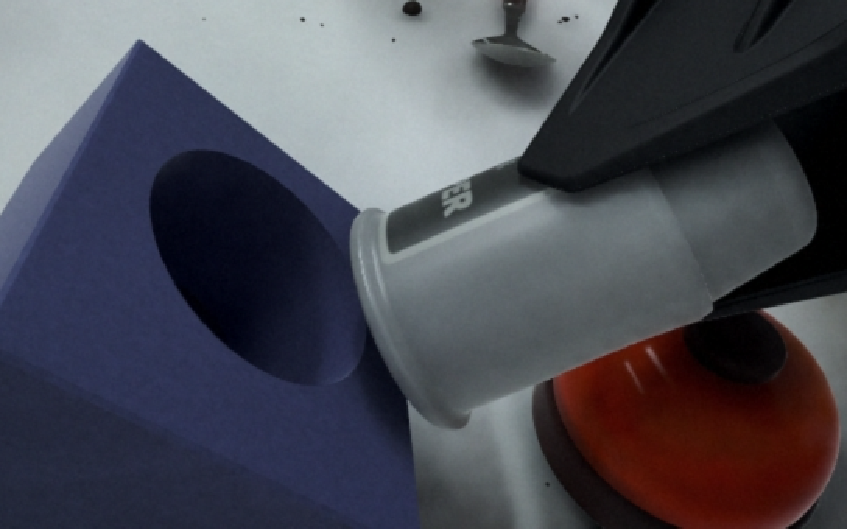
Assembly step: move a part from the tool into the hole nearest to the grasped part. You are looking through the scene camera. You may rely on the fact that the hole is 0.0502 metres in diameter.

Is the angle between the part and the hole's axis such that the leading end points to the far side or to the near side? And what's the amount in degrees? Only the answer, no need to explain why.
7.0 degrees to the near side
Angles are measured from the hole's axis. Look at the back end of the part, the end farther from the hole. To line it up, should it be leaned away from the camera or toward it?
Toward it
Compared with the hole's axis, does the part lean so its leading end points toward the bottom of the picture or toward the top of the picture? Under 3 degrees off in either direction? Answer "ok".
Up
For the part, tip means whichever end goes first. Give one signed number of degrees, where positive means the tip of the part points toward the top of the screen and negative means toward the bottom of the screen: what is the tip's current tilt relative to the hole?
11.7
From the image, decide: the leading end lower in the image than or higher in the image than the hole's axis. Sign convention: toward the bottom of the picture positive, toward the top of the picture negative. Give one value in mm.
+25
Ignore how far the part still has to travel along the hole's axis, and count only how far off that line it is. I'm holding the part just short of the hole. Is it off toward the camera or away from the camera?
It's off away from the camera.
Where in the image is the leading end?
(407, 318)
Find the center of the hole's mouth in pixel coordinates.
(269, 259)
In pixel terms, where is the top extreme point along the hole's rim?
(189, 150)
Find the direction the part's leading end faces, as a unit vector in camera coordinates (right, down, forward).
[-0.86, 0.42, 0.30]
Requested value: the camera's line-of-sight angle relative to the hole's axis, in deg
57.4
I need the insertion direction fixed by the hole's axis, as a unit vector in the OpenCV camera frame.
[-0.71, 0.57, 0.41]
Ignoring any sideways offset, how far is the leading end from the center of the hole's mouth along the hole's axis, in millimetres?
7 mm
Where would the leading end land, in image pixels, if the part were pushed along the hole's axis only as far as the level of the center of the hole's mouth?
(383, 334)
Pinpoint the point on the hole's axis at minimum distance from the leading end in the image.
(294, 239)
